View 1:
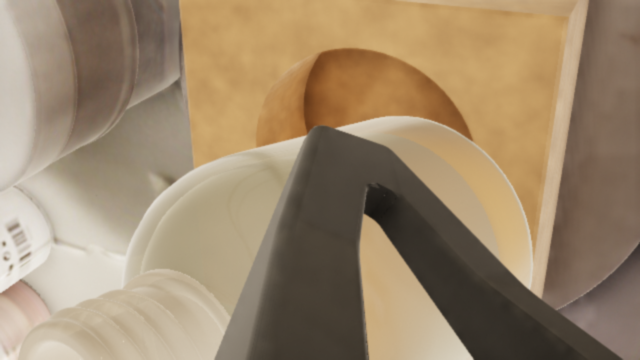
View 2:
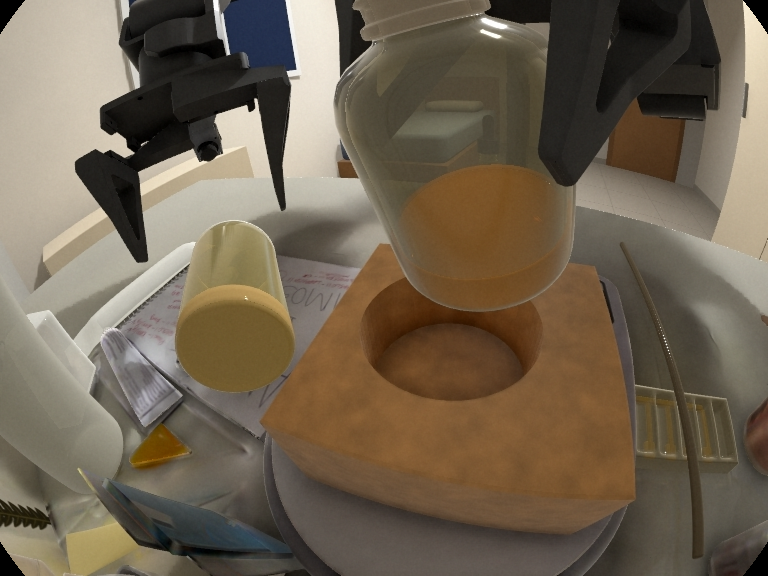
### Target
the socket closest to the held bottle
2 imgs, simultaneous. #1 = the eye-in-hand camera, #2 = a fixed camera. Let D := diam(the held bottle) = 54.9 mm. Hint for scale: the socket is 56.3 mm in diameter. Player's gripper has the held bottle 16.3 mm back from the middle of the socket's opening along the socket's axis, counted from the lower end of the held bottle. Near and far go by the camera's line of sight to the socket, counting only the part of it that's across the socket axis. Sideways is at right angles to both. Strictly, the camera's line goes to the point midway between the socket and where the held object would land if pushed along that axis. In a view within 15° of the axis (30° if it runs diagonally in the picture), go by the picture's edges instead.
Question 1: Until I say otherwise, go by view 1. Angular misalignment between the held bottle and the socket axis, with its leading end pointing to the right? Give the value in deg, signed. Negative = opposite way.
17
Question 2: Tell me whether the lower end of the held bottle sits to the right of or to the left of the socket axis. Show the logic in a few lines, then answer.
Leading end at [416, 239], socket at [360, 164]
Gap along the axis ≈ 16.3 mm
Pushed straight in, it lands at [437, 206]
Its miss has a component of 86.8 px to the right
Scale that way ≈ 4.26 px/mm
Offset = 86.8 / 4.26 = 20.4 mm
Answer: right
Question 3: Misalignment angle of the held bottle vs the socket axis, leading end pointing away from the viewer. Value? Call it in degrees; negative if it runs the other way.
1
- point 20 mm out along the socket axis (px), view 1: [327, 200]
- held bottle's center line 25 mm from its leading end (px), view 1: [349, 274]
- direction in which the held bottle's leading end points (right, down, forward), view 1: [0.61, -0.20, 0.77]
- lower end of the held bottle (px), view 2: [485, 244]
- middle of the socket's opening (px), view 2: [452, 321]
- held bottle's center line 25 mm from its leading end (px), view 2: [472, 177]
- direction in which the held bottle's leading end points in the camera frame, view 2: [0.35, 0.63, 0.69]
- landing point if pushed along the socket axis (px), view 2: [482, 286]
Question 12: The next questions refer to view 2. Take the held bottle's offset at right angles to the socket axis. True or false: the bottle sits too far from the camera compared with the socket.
True
